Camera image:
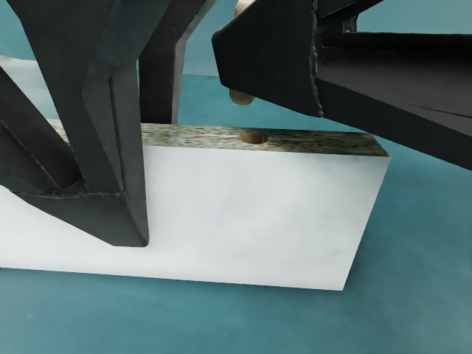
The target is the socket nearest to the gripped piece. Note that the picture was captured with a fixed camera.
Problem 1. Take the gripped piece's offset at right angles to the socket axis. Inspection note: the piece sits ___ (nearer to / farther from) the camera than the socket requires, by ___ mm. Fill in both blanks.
Farther from, 7.3 mm
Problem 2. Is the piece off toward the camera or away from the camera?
away from the camera
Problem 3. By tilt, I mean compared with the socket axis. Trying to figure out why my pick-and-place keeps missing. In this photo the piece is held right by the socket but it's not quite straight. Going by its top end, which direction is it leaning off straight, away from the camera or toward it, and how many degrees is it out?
Toward the camera, 9.0°
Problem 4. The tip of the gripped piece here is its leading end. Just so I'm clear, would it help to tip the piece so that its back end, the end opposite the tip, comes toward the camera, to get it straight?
No
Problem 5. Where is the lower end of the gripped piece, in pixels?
(242, 100)
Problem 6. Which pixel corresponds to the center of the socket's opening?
(253, 138)
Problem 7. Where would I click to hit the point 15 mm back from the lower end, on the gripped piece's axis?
(247, 45)
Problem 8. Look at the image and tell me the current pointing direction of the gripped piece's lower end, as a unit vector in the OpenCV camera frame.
[-0.08, 0.75, 0.66]
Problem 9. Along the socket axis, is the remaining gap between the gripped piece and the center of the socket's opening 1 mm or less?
no
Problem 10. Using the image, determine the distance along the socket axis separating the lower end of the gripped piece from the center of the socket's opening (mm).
8.2
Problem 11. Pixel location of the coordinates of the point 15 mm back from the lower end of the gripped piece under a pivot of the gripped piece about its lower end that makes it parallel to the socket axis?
(243, 43)
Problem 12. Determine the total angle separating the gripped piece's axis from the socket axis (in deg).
9.8
